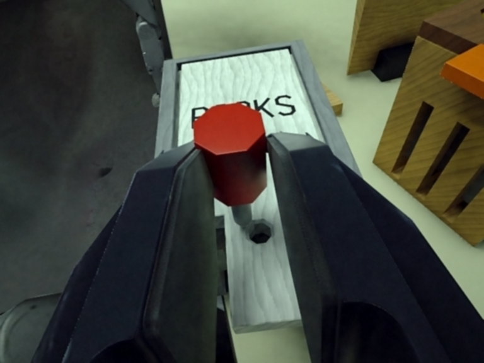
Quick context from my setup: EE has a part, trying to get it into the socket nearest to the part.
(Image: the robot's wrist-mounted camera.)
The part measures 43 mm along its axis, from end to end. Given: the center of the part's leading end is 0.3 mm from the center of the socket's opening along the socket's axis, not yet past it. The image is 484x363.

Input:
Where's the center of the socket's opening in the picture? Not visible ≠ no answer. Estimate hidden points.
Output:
(259, 231)

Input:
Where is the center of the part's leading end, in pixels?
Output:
(243, 223)

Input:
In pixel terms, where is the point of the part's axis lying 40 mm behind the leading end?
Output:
(229, 136)

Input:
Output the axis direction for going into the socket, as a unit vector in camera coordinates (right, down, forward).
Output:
[0.10, 0.60, 0.79]

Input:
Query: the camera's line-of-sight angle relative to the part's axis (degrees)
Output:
29°

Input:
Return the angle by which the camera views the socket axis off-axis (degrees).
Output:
28°

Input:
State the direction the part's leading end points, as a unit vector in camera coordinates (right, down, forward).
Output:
[0.08, 0.59, 0.81]

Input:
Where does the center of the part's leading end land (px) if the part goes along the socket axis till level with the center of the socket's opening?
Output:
(243, 223)

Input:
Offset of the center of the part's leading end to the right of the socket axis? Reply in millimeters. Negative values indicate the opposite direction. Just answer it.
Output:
-4.5

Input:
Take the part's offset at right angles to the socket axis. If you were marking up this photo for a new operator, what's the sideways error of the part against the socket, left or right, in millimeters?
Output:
Left, 4.5 mm

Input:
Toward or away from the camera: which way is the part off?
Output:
Away from the camera

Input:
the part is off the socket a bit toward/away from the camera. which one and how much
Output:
away, 3.8 mm

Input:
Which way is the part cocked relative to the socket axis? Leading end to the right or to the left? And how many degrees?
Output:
left, 1°

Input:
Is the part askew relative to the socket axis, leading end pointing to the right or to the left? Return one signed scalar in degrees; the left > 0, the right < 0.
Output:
+1
